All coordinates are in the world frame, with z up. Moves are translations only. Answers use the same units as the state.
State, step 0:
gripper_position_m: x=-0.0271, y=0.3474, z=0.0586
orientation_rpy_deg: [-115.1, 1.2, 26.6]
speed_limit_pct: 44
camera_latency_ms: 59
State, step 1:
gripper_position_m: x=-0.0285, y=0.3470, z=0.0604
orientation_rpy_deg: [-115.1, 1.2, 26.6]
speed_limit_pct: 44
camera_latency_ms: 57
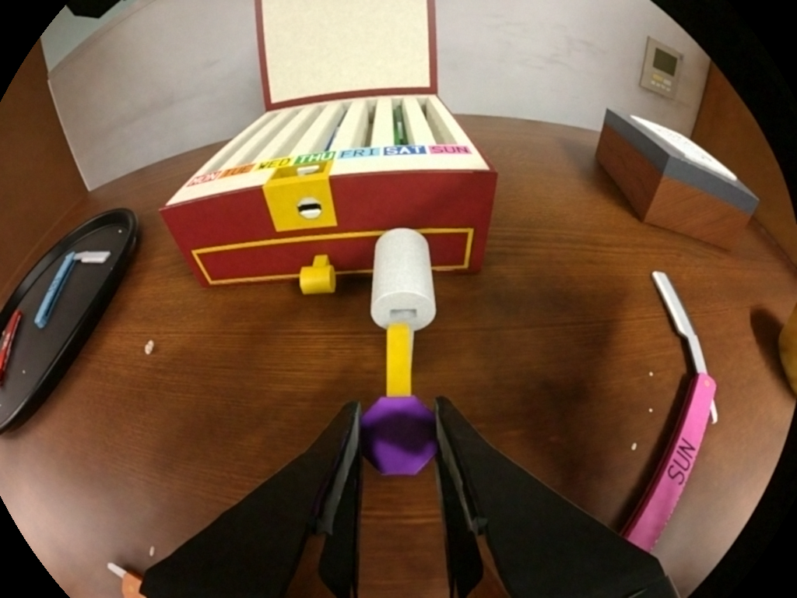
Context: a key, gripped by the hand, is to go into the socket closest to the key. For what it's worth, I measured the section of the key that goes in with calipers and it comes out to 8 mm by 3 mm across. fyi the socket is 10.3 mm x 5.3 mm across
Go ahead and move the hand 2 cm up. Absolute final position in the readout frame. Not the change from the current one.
x=-0.0285, y=0.3470, z=0.0804

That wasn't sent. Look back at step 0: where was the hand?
x=-0.0271, y=0.3474, z=0.0586

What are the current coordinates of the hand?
x=-0.0285, y=0.3470, z=0.0604
